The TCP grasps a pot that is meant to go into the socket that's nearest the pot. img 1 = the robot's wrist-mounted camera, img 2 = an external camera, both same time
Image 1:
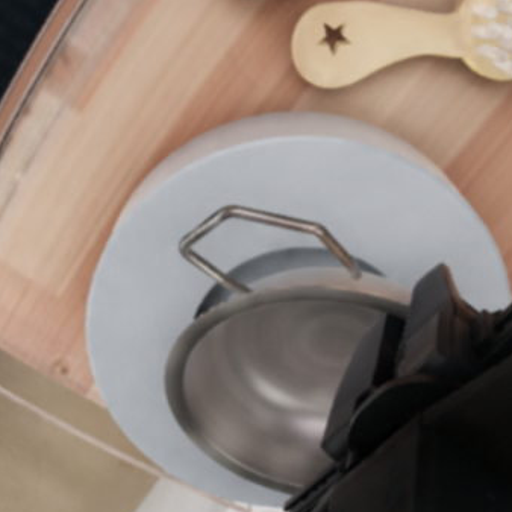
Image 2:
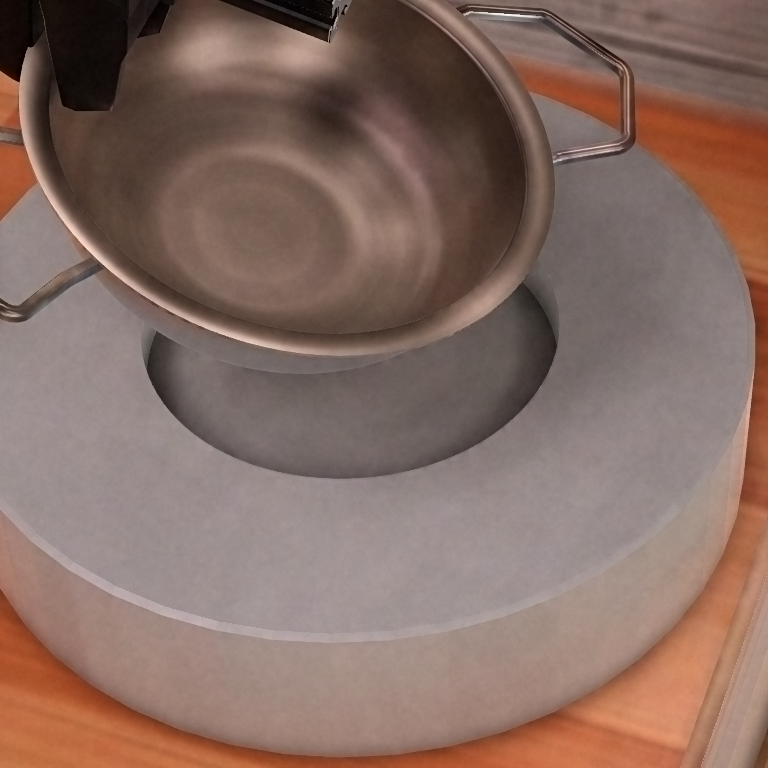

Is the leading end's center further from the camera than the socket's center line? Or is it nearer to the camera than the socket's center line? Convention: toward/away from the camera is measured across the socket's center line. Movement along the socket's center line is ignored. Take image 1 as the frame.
Nearer

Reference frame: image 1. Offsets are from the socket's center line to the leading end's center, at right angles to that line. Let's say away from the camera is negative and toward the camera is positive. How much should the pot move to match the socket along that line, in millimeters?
-12.8 mm

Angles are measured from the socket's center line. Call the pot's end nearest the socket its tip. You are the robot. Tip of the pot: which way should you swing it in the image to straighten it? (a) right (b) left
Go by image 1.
b

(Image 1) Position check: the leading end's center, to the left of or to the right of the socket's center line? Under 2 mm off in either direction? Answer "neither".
Right

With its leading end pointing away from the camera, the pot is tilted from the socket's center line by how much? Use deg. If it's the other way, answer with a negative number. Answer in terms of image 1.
-12.9
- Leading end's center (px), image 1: (337,340)
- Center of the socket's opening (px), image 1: (303,351)
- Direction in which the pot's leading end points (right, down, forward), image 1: [-0.02, -0.58, 0.81]
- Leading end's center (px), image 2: (255,235)
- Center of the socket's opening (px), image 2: (349,321)
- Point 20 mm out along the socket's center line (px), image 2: (344,242)
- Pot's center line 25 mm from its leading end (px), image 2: (287,147)
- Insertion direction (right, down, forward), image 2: [0.03, 0.69, 0.72]
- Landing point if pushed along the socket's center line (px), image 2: (262,302)
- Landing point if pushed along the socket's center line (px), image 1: (331,313)

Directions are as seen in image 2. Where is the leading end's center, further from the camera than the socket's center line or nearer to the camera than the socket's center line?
Further

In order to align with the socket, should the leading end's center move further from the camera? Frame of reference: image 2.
No
